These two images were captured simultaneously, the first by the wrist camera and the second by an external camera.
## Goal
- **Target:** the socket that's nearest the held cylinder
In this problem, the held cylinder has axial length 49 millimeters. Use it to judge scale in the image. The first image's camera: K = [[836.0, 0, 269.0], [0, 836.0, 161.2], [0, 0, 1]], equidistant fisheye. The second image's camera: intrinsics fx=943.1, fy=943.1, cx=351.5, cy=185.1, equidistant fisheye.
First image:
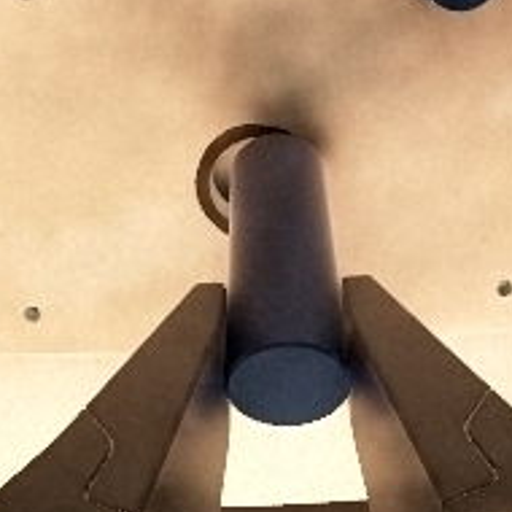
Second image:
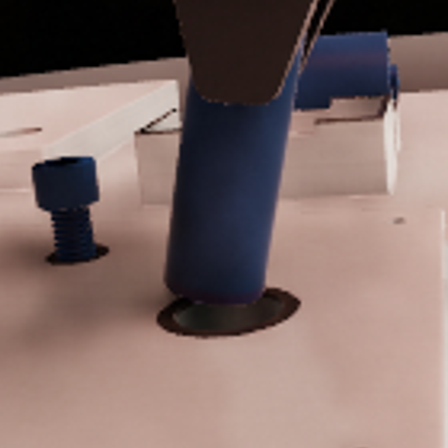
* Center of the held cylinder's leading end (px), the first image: [278, 172]
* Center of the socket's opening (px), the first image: [258, 185]
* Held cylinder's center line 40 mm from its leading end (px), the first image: [285, 338]
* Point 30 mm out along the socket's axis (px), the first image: [257, 257]
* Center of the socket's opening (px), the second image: [228, 309]
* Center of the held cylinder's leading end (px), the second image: [213, 287]
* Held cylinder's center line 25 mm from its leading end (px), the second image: [235, 133]
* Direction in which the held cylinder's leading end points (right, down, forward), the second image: [-0.17, 0.95, 0.26]
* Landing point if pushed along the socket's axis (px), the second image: [215, 301]
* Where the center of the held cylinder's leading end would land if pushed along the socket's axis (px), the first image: [277, 167]

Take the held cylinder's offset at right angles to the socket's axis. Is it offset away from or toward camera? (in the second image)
Away

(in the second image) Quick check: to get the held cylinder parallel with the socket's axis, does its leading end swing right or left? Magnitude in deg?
Right, 14°

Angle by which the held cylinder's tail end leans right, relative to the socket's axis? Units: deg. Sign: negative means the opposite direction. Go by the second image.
14

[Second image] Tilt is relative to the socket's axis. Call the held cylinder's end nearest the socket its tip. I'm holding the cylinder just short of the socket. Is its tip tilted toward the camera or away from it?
Away from the camera.

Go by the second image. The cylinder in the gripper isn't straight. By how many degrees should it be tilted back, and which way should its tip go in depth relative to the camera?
4°, tip toward the camera

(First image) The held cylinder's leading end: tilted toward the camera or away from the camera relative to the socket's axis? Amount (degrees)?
Toward, 15°

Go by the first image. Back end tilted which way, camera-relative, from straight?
Away from the camera.
